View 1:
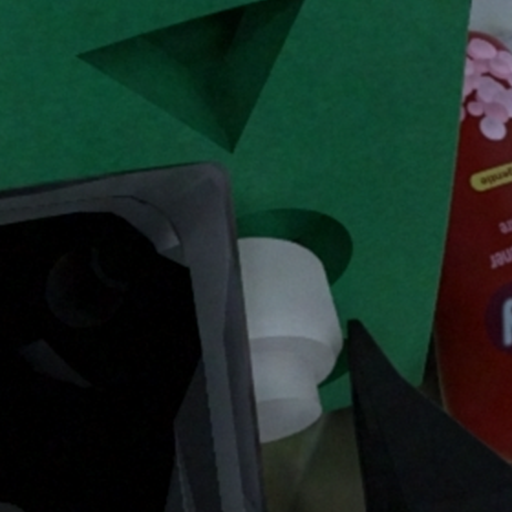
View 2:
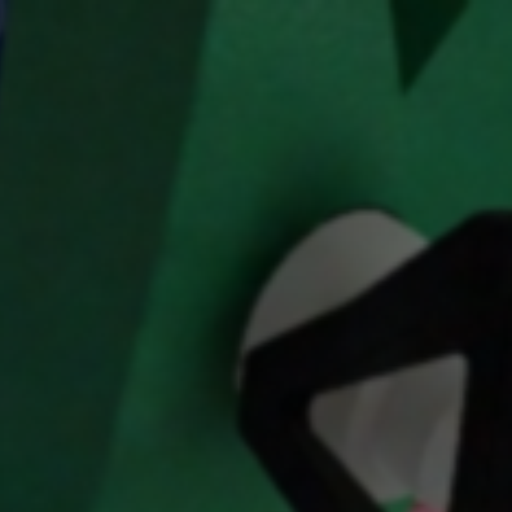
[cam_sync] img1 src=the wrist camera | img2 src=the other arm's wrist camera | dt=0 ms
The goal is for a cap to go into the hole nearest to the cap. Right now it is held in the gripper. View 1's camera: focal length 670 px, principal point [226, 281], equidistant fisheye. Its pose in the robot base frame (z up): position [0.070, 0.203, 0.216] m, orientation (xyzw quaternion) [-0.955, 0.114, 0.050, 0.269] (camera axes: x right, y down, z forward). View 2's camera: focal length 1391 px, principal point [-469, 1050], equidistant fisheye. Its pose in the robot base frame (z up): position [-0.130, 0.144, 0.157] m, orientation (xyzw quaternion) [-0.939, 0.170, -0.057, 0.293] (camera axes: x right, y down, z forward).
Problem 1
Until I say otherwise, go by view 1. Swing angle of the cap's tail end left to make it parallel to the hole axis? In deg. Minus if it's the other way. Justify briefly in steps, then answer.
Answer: Leading end at [235, 296]
30 mm back along its center line: [260, 409]
If it were straight, that would be at [262, 409]
The difference has a component of 1.3 px left
At about 4.5 px/mm, that's 1.3 / 4.5 = 0.3 mm
Its tail end leans asin(0.3 / 30) = 1° that way, so its leading end points right
Answer: -1
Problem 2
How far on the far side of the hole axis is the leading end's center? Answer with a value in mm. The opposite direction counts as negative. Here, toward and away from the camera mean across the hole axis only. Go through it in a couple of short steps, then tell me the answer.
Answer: View 1: leading end at [235, 296], hole at [265, 269]
View 2: leading end at [332, 332], hole at [334, 324]
Let g be the gap along the axis, d the offset away from view 1's camera, and s the offset to the right in view 1
s ≈ -8.9 mm
In view 1 it looks 4.4 mm out along the axis: 0.85 g + 0.53 d + 0.02 s = 4.4
In view 2 it looks 1.4 mm across the axis (down is positive): 0.93 d - 0.38 s = 1.4
Solving: g = 6.7 mm, d = -2.1 mm
Answer: -2.1
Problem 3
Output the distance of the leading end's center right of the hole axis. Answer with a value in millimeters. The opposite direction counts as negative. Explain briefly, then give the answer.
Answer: Leading end at [235, 296], hole at [265, 269]
Gap along the axis ≈ 6.7 mm
Pushed straight in, it lands at [230, 273]
Its miss has a component of 35.6 px left
Scale that way ≈ 4.01 px/mm
Offset = 35.6 / 4.01 = 8.9 mm
Answer: -8.9
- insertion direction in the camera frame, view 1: [-0.19, -0.83, 0.52]
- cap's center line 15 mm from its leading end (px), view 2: [394, 379]
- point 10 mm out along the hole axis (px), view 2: [373, 353]
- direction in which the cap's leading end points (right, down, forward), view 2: [-0.34, -0.77, 0.53]
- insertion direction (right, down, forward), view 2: [-0.35, -0.77, 0.53]
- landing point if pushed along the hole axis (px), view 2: [306, 313]
